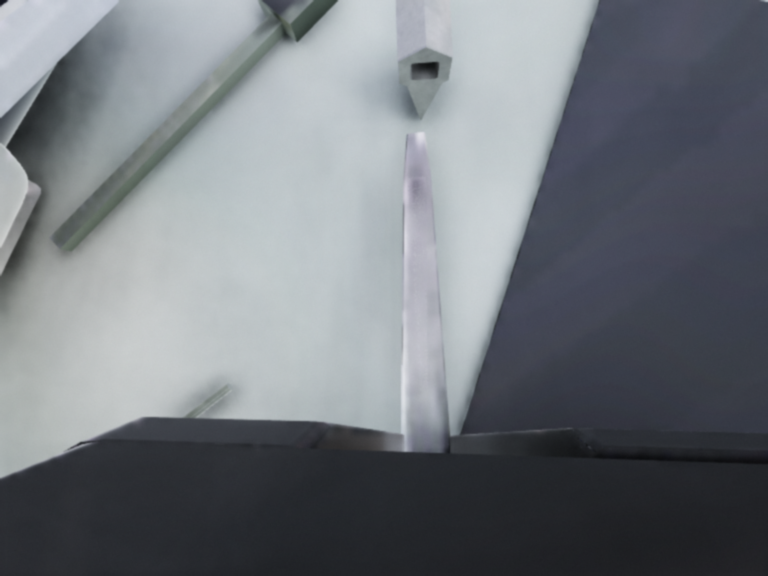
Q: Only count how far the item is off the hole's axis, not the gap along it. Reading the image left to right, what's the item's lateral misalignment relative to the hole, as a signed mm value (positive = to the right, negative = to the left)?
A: -3.6 mm
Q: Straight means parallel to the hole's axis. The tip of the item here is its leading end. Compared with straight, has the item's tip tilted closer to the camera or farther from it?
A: Farther from the camera.
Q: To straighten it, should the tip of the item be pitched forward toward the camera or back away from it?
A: The tip should be pitched forward toward the camera.
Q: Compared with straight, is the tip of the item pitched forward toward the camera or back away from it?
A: The tip is pitched back away from the camera.
